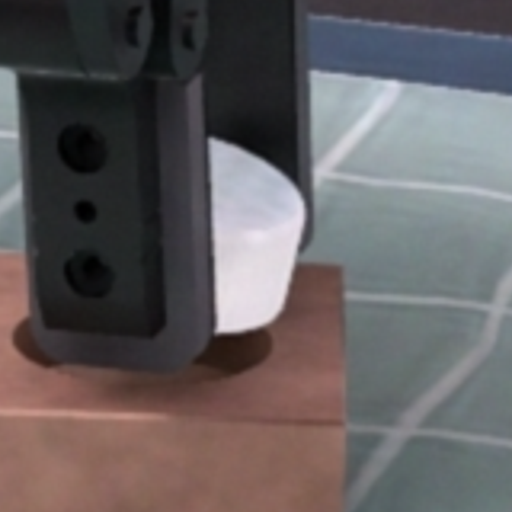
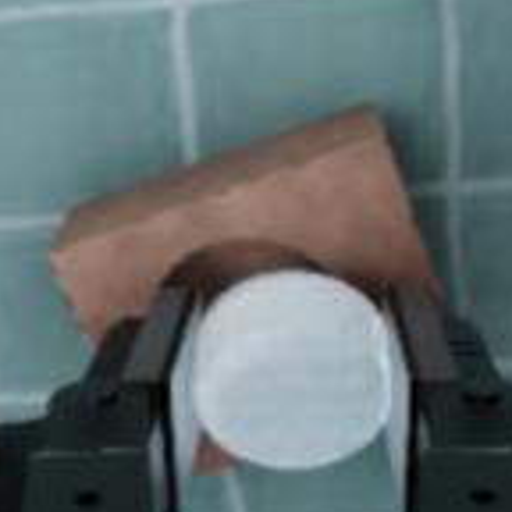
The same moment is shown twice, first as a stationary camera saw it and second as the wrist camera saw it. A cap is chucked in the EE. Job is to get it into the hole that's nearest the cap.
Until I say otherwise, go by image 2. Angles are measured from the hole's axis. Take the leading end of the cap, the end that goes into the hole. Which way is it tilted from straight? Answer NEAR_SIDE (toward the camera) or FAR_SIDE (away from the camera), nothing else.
NEAR_SIDE

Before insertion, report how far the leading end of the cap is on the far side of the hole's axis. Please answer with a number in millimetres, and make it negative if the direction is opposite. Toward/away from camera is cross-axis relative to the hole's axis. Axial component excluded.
0.0

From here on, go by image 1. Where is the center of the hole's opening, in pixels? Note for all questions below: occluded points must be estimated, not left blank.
(142, 340)

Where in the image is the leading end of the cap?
(165, 275)

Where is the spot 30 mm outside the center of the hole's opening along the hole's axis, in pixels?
(149, 110)

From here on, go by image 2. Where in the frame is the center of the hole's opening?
(247, 328)

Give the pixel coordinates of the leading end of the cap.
(291, 346)

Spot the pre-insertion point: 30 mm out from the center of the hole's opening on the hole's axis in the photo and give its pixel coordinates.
(244, 425)

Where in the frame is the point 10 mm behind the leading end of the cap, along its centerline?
(292, 388)

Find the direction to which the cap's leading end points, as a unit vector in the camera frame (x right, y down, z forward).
[-0.02, -0.48, 0.88]

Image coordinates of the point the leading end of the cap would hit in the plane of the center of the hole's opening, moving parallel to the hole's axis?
(290, 328)

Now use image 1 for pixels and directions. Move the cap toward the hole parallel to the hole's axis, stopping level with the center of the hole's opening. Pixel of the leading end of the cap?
(163, 322)
